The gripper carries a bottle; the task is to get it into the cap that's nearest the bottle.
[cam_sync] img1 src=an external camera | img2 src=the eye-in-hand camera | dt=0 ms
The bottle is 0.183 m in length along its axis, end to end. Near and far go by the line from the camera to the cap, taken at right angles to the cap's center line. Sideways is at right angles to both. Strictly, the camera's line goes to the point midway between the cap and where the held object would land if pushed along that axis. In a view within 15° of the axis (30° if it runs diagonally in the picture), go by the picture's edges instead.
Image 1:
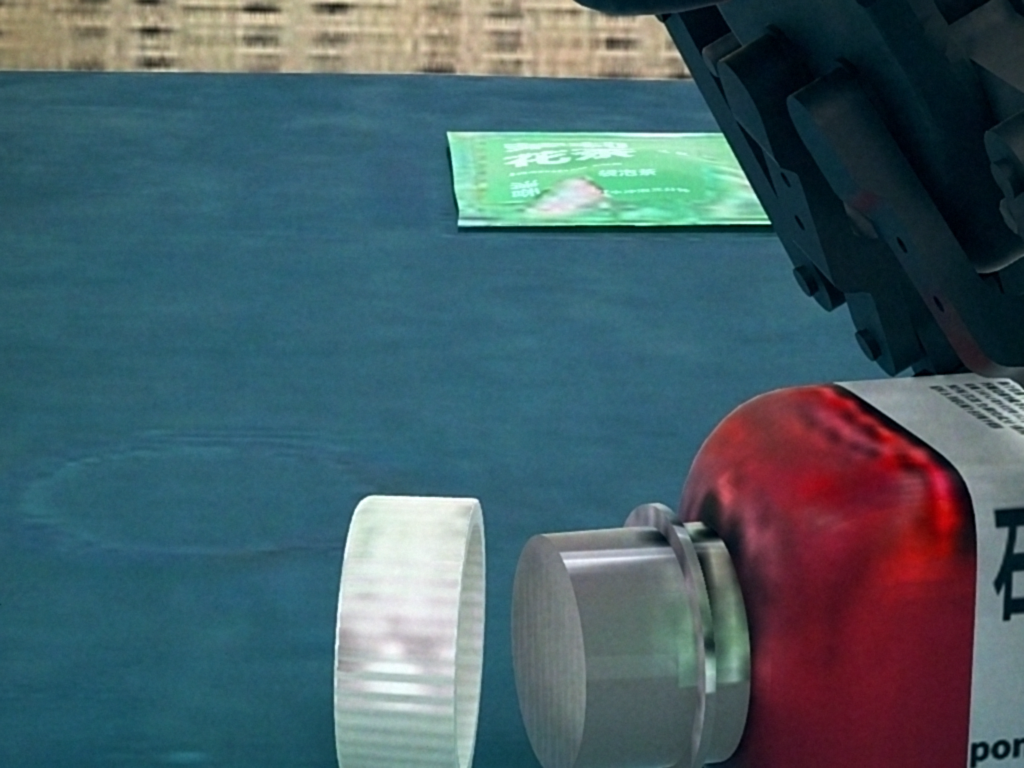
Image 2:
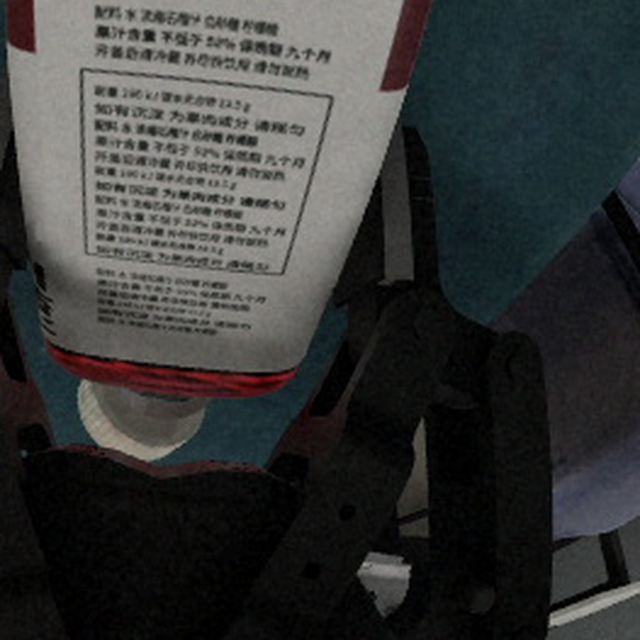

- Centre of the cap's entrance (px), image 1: (470, 647)
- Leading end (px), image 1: (547, 655)
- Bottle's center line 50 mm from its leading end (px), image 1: (889, 625)
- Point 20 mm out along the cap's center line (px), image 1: (617, 654)
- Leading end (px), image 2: (166, 372)
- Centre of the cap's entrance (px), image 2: (151, 389)
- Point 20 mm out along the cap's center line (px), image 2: (180, 360)
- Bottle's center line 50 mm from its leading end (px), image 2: (181, 259)
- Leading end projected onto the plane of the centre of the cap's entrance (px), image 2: (151, 387)
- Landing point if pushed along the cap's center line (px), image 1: (470, 651)

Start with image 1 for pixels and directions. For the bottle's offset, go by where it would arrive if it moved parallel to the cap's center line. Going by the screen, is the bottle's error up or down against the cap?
The error is down on the screen.

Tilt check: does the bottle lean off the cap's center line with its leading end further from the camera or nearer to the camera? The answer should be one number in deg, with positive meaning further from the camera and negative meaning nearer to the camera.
-22

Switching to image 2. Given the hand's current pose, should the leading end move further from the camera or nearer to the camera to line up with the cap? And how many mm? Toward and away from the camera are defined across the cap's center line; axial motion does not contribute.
Nearer, 0.5 mm
